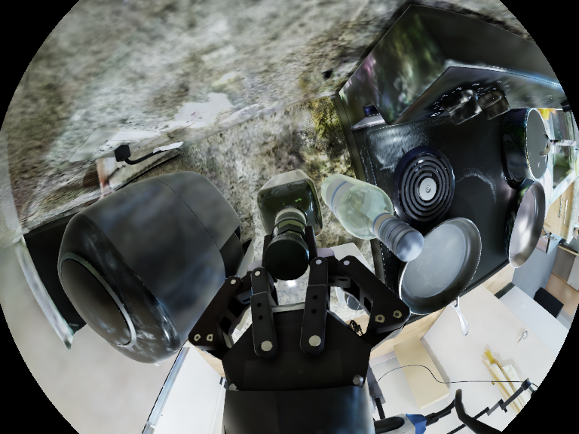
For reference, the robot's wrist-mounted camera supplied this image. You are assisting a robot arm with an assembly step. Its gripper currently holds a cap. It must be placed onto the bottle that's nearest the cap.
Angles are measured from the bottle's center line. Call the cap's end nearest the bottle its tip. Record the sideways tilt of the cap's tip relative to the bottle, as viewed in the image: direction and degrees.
Right, 5°
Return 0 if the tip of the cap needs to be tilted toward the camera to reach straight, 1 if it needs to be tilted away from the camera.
0
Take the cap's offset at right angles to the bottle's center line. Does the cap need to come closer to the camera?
Yes.
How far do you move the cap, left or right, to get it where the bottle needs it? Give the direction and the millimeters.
1.7 mm right
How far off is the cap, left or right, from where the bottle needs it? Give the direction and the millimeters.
1.7 mm left
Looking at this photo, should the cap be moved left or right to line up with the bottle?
It should be moved right.
